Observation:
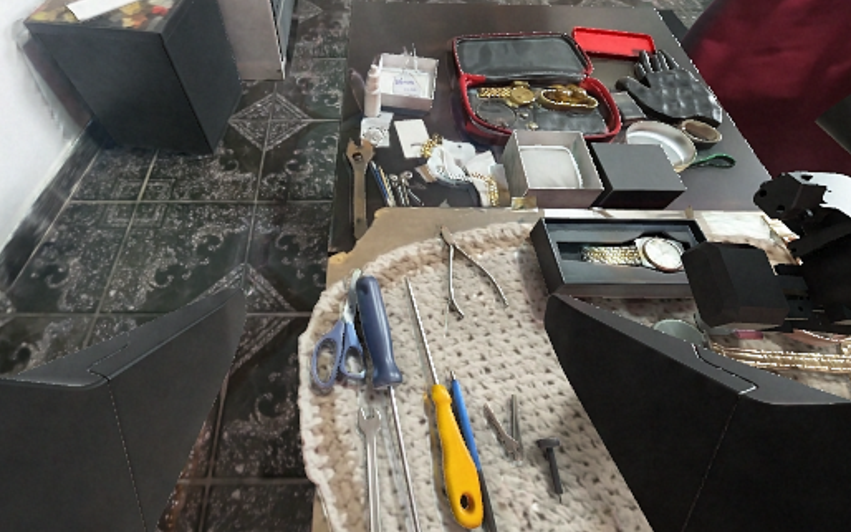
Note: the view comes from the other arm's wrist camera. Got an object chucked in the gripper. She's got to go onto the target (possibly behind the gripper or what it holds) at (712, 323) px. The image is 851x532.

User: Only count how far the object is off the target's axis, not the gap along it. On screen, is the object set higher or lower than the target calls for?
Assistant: lower

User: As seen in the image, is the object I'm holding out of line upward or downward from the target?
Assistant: downward

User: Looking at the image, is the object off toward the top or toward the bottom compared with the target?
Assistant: It's off toward the bottom of the image.

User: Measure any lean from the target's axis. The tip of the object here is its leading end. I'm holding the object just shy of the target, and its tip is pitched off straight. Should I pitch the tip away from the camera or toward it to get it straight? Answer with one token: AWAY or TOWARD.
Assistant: AWAY

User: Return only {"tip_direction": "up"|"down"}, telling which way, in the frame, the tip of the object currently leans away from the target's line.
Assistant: {"tip_direction": "down"}

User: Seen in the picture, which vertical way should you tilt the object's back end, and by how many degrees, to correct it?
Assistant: Down, 23.3°

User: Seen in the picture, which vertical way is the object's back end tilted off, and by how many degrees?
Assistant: Up, 23.3°

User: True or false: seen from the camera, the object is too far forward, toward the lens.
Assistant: False

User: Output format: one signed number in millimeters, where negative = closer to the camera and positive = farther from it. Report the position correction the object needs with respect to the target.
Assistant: -4.2
